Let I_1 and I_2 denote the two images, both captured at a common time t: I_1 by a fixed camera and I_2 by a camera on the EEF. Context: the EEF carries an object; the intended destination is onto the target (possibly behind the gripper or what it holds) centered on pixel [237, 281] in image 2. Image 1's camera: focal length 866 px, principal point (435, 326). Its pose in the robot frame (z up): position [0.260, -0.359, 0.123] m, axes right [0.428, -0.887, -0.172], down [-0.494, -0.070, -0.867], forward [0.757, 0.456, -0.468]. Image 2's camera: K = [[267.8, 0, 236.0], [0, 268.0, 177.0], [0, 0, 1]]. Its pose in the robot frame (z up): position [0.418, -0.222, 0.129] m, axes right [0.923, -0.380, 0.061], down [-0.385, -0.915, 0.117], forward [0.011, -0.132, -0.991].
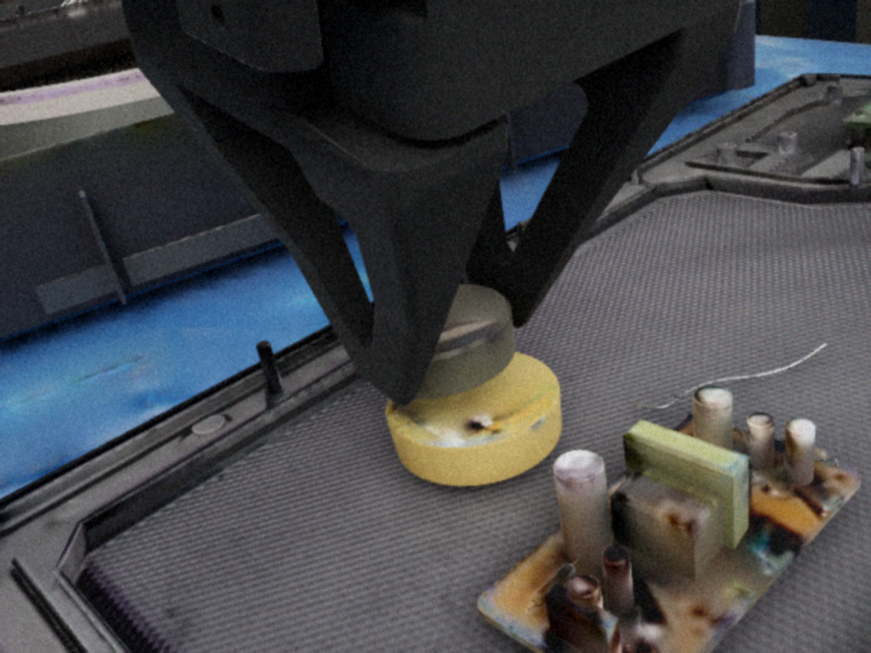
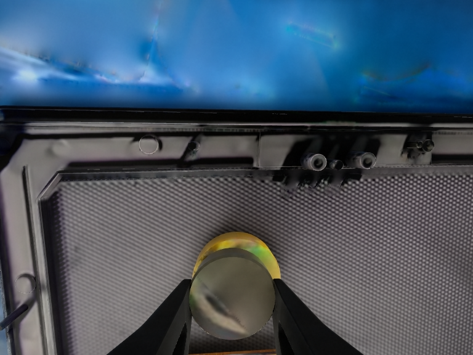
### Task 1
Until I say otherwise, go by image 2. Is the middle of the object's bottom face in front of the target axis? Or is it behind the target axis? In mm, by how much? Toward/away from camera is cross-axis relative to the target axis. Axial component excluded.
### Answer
in front, 3.6 mm
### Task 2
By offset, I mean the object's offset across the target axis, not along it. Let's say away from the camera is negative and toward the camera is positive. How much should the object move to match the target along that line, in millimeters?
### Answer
-3.6 mm
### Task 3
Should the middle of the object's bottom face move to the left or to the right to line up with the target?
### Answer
right
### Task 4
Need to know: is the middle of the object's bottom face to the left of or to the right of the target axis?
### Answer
left
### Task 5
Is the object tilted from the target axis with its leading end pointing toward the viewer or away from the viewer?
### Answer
away
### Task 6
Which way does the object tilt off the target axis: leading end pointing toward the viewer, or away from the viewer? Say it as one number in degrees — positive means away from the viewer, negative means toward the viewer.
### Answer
2.6
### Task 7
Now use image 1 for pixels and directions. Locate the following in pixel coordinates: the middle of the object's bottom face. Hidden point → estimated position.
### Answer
(445, 358)
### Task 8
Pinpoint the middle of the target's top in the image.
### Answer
(471, 393)
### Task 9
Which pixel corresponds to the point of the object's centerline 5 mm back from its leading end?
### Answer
(440, 339)
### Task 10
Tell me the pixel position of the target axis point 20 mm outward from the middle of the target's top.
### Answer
(456, 315)
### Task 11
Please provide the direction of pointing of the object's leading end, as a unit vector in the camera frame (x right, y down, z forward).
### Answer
[0.22, 0.86, 0.45]
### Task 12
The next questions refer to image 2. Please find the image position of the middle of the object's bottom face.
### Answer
(231, 285)
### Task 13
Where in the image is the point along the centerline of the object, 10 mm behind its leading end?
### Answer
(232, 298)
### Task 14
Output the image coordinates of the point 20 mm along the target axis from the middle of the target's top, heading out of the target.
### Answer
(240, 309)
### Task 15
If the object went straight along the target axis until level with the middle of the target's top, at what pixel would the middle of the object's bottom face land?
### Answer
(231, 274)
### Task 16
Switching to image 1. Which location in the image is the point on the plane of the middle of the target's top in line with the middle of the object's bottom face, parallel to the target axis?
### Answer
(452, 394)
